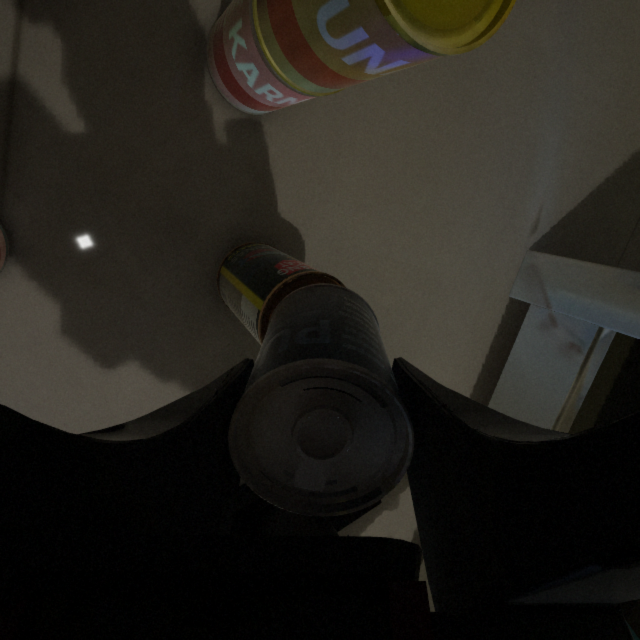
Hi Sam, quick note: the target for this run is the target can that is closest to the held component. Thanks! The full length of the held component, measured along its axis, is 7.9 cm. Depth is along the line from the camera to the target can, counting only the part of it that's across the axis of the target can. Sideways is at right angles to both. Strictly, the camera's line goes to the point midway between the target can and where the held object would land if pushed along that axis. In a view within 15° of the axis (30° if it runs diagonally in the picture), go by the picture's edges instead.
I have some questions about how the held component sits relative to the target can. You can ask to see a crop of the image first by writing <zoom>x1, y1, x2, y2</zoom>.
<zoom>190, 190, 560, 560</zoom>
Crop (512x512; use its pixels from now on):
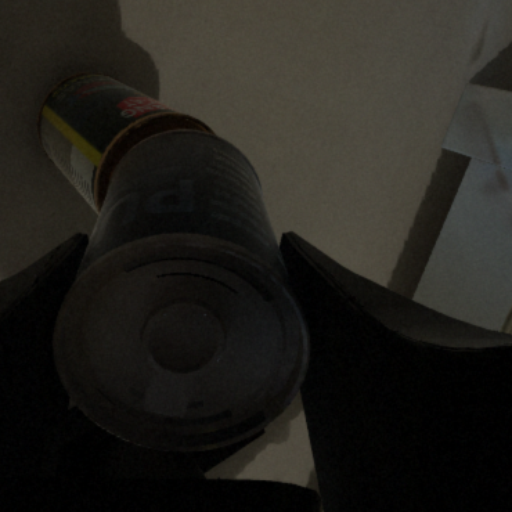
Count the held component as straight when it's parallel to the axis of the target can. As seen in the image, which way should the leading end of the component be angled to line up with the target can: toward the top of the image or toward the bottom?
bottom
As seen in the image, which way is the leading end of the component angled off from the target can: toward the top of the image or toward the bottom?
top
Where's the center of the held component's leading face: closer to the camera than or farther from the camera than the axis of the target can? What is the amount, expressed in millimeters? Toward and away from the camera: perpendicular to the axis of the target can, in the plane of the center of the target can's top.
2.0 mm farther
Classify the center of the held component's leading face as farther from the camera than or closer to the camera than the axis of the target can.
farther
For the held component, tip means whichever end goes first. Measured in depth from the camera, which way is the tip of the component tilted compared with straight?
Away from the camera
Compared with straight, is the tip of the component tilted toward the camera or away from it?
The tip is tilted 22° away from the camera.
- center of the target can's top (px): [165, 184]
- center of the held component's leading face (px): [184, 204]
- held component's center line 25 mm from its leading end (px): [183, 236]
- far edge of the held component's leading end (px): [235, 255]
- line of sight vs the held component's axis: 23°
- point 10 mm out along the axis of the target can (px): [178, 194]
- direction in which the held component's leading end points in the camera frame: [0.02, -0.35, 0.94]
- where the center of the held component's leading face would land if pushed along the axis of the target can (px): [167, 190]
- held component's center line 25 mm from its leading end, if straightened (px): [221, 234]
